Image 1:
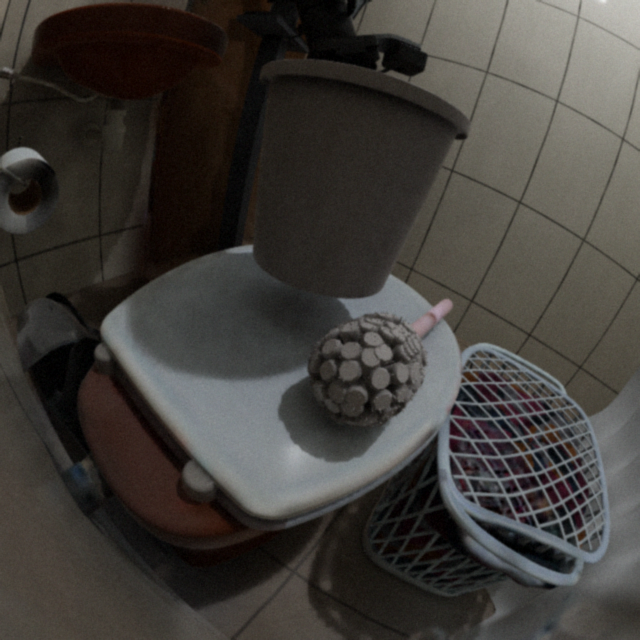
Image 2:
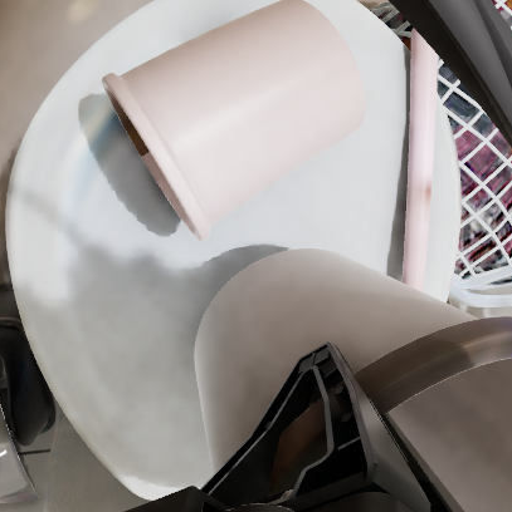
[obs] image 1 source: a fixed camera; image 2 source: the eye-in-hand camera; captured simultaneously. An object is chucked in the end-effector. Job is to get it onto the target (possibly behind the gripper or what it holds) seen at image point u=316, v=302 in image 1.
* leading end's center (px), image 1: (319, 263)
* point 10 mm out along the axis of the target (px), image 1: (318, 295)
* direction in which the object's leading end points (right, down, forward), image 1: [-0.24, 0.81, 0.53]
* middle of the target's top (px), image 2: (269, 289)
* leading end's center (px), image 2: (296, 346)
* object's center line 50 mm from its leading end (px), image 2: (325, 385)
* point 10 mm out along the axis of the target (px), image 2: (273, 294)
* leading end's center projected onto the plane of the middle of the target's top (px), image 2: (269, 313)
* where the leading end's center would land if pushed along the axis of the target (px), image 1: (306, 308)
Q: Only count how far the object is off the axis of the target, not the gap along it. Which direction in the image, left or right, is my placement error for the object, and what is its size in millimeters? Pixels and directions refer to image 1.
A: Left, 9 mm
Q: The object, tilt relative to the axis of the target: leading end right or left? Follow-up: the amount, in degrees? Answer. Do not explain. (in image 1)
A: right, 1 deg
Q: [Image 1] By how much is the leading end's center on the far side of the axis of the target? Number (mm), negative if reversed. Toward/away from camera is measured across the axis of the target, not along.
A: -18
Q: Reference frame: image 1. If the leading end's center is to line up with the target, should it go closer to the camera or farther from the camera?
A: farther
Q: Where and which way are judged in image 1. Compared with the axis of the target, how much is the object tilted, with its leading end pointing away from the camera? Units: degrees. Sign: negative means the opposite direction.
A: 0
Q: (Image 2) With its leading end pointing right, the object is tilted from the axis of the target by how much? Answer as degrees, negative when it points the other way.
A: 1
